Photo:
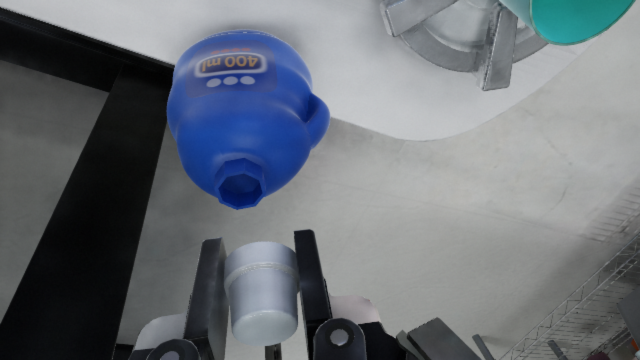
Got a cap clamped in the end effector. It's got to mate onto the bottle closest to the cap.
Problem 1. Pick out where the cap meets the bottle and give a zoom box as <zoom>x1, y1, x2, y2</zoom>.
<zoom>100, 70, 390, 360</zoom>
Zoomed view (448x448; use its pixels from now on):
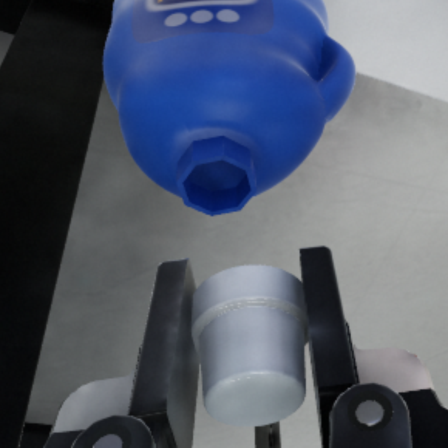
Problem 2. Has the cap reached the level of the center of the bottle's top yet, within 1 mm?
no
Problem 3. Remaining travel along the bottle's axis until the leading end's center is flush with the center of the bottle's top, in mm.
33.4 mm
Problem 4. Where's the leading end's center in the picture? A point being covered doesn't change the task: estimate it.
(250, 301)
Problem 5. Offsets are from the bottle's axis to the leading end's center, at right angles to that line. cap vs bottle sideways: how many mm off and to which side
6.6 mm, right
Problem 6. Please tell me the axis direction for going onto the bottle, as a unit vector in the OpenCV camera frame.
[-0.15, -0.62, 0.77]
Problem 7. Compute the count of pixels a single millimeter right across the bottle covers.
4.1
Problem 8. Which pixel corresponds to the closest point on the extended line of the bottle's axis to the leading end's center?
(218, 289)
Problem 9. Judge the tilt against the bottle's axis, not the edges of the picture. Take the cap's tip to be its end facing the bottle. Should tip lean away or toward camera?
away
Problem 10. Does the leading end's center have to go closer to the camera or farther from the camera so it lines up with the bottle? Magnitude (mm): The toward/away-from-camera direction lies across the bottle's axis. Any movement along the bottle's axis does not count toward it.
4.5 mm closer
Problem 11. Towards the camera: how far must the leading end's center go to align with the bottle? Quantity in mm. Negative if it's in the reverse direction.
4.5
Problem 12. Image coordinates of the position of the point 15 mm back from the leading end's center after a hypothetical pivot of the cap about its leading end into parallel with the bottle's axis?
(253, 361)
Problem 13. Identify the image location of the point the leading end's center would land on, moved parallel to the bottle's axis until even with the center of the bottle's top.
(244, 199)
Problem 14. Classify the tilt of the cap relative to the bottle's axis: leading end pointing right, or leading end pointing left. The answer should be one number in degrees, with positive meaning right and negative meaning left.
0
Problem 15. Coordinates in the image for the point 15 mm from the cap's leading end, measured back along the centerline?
(253, 362)
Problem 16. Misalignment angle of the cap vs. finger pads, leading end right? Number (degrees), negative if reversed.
-2
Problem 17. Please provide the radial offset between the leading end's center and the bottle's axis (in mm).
8.0
